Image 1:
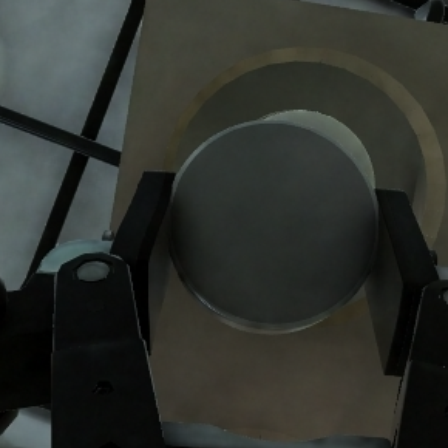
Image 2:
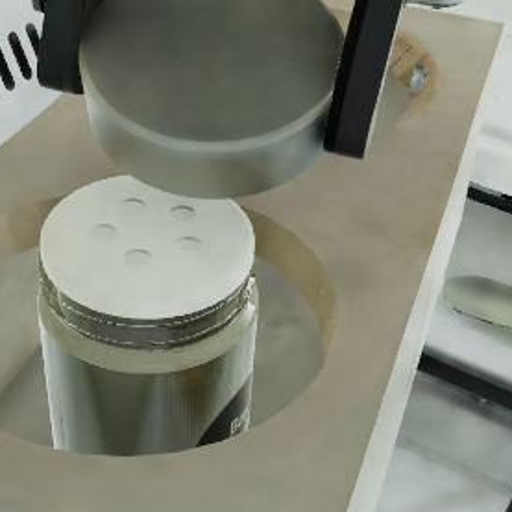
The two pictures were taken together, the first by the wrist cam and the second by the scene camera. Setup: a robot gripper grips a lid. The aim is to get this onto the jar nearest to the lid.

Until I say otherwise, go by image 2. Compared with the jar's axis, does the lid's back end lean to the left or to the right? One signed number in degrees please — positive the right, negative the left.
-4

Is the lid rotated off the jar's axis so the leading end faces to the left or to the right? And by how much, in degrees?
Right, 4°

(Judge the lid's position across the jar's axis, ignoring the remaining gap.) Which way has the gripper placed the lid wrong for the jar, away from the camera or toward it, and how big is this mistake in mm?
Away from the camera, 8.1 mm.

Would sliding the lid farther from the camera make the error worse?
Yes
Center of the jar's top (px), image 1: [300, 186]
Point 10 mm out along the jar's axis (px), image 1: [305, 186]
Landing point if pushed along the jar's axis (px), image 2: [212, 206]
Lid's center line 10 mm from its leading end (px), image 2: [214, 59]
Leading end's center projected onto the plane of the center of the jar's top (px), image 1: [262, 226]
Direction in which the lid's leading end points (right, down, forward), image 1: [-0.05, 0.27, 0.96]
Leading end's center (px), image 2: [216, 102]
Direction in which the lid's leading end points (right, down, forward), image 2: [-0.03, 0.54, 0.84]
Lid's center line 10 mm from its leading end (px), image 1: [272, 222]
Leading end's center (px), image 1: [269, 233]
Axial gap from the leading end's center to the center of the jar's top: 0.0226 m
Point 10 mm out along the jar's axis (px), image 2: [148, 185]
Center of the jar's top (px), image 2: [148, 230]

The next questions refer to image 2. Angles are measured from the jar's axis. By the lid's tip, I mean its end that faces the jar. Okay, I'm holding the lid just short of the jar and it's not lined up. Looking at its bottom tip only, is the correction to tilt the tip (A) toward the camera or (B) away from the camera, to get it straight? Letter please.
A

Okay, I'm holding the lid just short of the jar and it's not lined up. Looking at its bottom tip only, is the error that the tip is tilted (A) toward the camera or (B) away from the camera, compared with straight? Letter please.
B

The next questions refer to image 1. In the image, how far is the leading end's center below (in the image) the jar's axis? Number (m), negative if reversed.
+0.0105

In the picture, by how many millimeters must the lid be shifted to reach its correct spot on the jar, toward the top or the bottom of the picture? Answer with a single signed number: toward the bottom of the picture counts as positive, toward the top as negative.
-10.5 mm

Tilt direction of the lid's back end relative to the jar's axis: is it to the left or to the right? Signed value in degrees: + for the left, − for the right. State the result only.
0
